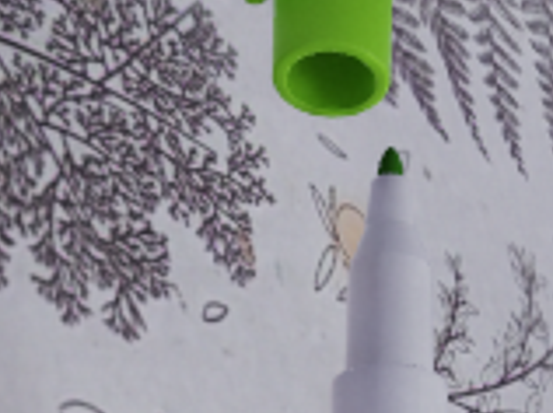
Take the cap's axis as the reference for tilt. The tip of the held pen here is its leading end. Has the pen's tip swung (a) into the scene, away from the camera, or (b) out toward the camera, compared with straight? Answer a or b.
b
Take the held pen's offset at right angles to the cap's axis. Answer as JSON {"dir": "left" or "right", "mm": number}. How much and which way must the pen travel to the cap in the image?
{"dir": "left", "mm": 5.8}
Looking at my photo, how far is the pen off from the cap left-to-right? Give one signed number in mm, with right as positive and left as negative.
+5.8 mm
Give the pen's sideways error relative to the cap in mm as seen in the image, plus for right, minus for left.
+5.8 mm
